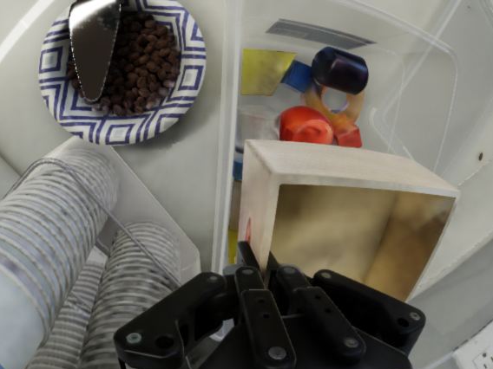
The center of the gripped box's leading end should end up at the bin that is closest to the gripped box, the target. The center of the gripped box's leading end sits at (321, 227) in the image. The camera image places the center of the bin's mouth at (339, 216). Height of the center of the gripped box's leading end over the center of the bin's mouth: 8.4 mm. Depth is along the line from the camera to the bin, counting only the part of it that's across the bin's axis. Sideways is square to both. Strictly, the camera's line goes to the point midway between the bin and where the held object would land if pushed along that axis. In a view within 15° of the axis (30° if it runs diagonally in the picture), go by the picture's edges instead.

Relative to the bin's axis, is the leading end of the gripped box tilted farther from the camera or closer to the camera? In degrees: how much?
farther, 0.5°
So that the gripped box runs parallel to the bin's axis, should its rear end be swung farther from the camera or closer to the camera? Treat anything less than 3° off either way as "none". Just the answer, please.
none
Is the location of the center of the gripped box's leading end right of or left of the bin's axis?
left
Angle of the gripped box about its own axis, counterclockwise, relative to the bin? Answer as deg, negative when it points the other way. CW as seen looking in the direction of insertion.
1.9
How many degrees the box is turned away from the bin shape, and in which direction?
1.9° counterclockwise
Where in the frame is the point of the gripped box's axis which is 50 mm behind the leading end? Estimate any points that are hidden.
(349, 269)
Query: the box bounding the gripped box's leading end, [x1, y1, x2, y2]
[232, 139, 407, 293]
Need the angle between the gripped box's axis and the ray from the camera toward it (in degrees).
41.4°
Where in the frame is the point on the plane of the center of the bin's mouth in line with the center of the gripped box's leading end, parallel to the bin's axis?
(317, 222)
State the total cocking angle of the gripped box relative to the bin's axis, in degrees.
0.7°
